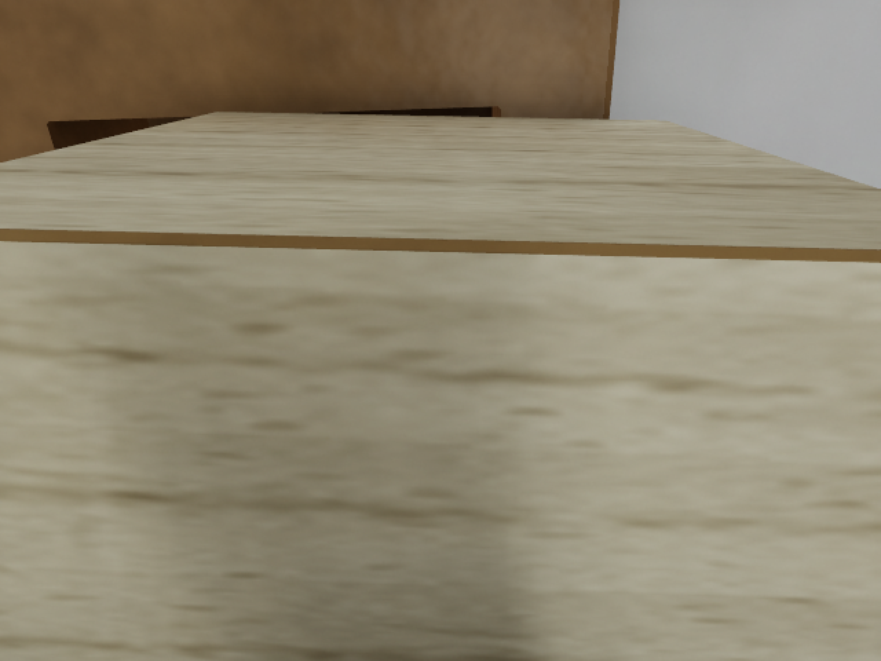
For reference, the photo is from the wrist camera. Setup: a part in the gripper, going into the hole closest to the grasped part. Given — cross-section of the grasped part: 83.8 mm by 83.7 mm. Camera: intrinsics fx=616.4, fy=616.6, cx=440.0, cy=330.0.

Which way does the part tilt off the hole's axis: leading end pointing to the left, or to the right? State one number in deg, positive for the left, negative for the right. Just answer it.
-1

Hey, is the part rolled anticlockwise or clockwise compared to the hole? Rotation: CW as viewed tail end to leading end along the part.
Clockwise

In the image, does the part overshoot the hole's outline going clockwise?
Yes.

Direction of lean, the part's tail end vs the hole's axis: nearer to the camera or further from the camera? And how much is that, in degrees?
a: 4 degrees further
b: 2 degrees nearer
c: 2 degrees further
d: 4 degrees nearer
d

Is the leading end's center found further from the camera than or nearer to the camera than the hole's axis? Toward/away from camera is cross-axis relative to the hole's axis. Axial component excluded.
Nearer

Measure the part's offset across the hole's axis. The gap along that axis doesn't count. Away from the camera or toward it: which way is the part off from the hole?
toward

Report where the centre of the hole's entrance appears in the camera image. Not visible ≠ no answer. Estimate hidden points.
[302, 319]

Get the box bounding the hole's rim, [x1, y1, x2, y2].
[45, 106, 501, 471]

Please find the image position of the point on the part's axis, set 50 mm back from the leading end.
[425, 467]

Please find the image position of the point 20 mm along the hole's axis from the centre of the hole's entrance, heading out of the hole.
[278, 367]

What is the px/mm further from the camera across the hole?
3.9

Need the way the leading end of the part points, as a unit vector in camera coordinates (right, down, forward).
[0.03, -0.41, 0.91]

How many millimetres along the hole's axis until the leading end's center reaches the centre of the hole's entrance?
3.7 mm

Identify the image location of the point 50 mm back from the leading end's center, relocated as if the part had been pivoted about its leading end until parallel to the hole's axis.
[424, 488]

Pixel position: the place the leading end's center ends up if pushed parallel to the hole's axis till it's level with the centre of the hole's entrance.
[437, 315]
